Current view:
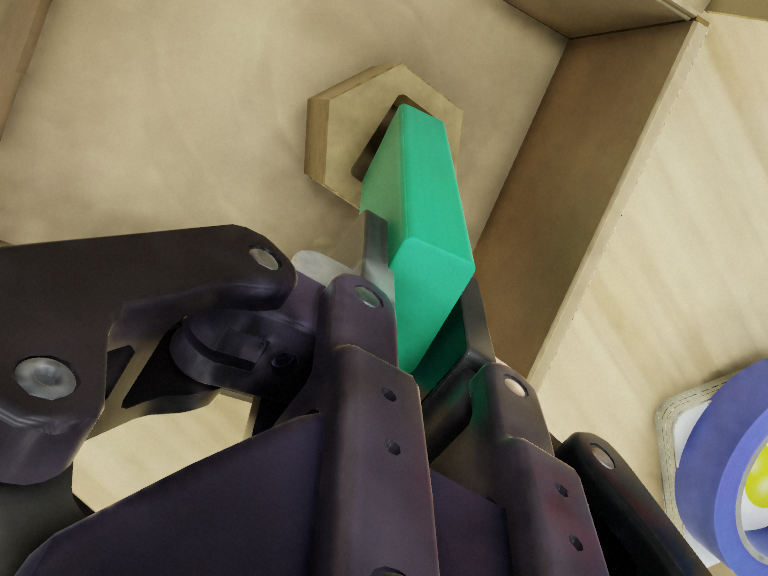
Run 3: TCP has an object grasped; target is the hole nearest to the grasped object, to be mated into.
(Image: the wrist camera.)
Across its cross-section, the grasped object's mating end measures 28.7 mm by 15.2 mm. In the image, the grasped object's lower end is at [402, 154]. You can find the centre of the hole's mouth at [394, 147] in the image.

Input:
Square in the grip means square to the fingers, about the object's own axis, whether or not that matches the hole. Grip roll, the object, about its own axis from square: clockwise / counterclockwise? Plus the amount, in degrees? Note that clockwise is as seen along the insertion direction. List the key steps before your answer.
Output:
Across its leading end, its midline runs from [380, 144] to [425, 164]
Square in the fingers, that would run from [382, 140] to [423, 168]
So it's rolled about 10° counterclockwise
=> 10 deg counterclockwise
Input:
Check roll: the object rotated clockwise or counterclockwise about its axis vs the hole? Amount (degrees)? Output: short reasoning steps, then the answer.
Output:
Across its leading end, its midline runs from [380, 144] to [425, 164]
Matched to the hole, that would run from [382, 139] to [422, 168]
So it's rolled about 11° counterclockwise
=> 11 deg counterclockwise
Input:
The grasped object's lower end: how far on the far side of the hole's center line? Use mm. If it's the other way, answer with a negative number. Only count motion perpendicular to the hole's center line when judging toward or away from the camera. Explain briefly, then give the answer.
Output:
Leading end at [402, 154], hole at [394, 147]
Gap along the axis ≈ 5.8 mm
Pushed straight in, it lands at [397, 153]
Its miss has a component of 3.6 px to the far side
Scale that way ≈ 3.08 px/mm
Offset = 3.6 / 3.08 = 1.2 mm
=> +1.2
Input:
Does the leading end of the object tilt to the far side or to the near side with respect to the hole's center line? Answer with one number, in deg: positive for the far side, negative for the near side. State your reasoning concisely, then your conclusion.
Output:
Leading end at [402, 154]
50 mm back along its center line: [405, 223]
If it were straight, that would be at [467, 171]
The difference has a component of 40.6 px to the near side
At about 3.88 px/mm, that's 40.6 / 3.88 = 10.5 mm
Its back end leans asin(10.5 / 50) = 12° that way, so its leading end points to the far side
=> +12
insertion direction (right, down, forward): [-0.28, -0.25, 0.93]
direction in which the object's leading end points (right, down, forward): [0.01, -0.50, 0.87]
